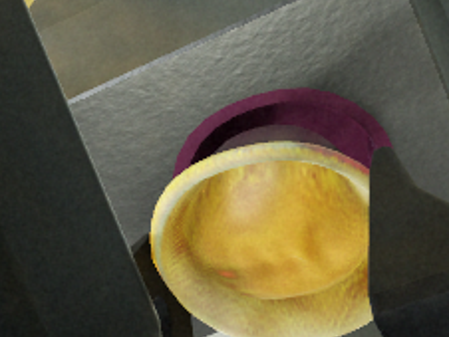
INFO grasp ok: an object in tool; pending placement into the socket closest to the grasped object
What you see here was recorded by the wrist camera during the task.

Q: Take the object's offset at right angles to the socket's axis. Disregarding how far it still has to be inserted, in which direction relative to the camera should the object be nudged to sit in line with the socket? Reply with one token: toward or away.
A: away
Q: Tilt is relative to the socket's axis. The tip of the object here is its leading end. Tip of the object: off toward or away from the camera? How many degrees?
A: Away, 3°
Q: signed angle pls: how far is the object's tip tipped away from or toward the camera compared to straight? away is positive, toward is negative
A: +3°
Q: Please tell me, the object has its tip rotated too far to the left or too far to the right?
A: Too far to the right.
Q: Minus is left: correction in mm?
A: 1.3 mm
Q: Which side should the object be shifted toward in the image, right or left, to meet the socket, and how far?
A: Right, 1.3 mm
